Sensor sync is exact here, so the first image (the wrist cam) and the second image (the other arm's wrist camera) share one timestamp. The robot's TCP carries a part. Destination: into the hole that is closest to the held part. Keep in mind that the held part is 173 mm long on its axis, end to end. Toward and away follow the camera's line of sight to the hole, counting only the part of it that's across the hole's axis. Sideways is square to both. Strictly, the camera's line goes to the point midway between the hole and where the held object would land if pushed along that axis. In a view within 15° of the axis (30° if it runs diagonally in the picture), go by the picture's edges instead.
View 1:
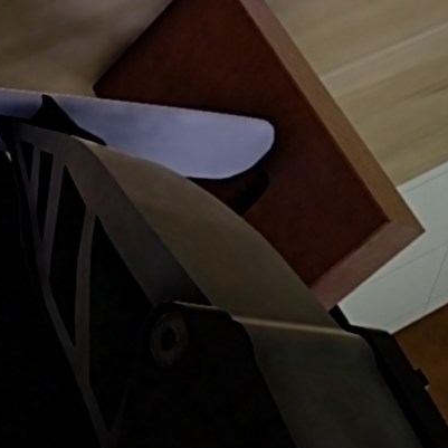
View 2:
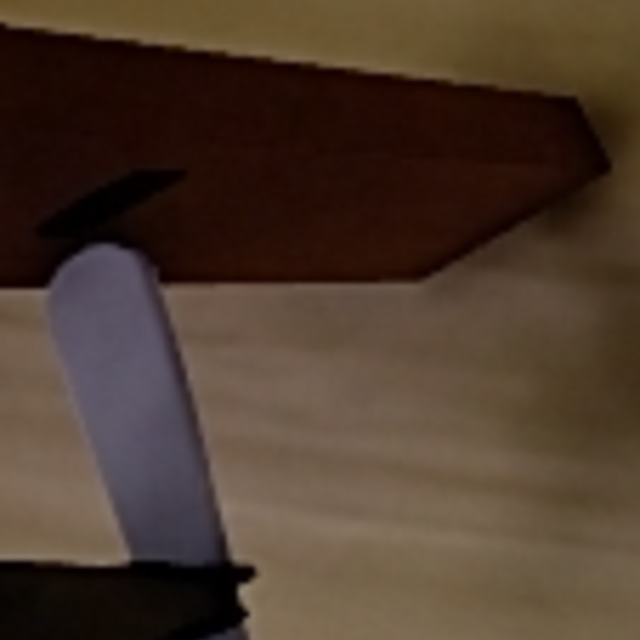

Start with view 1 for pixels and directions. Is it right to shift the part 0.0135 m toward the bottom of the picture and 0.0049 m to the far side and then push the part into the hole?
Not yet. Swing the part's rear end 5 degrees toward the top of the picture and 4 degrees to the far side, pivoting on its leading end. Then make that move, and guide it straight in.
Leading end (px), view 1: (259, 155)
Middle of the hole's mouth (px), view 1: (235, 205)
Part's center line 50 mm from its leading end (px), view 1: (120, 132)
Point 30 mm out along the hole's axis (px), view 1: (153, 187)
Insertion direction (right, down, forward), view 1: [0.52, 0.18, 0.84]
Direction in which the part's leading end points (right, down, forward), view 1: [0.48, 0.08, 0.87]
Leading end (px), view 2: (86, 252)
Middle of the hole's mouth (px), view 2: (107, 203)
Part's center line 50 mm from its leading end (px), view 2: (154, 493)
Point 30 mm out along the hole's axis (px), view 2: (175, 347)
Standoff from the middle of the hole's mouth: 0.0023 m
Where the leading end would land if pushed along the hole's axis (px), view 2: (81, 242)
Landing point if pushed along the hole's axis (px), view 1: (264, 156)

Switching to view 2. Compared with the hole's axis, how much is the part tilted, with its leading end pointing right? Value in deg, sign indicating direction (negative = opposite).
5
